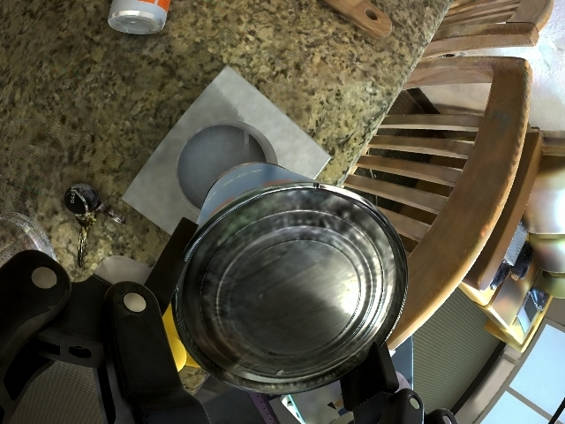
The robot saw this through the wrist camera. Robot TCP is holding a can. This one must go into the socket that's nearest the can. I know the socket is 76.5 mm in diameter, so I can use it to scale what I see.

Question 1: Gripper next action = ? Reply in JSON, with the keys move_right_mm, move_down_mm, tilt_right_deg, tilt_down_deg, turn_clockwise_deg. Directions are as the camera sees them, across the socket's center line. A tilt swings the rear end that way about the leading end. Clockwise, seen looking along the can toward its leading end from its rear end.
{"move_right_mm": -15.4, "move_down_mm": -29.6, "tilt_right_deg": 7, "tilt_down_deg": -2, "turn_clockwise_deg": 0}
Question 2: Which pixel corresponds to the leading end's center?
(258, 219)
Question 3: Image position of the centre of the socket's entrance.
(228, 172)
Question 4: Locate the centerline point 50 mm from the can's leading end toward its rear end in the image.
(269, 244)
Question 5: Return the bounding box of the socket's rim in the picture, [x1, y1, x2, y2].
[175, 120, 278, 223]
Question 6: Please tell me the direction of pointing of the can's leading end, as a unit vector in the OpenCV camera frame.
[-0.19, -0.21, 0.96]
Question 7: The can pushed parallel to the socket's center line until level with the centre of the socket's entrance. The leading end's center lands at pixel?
(249, 211)
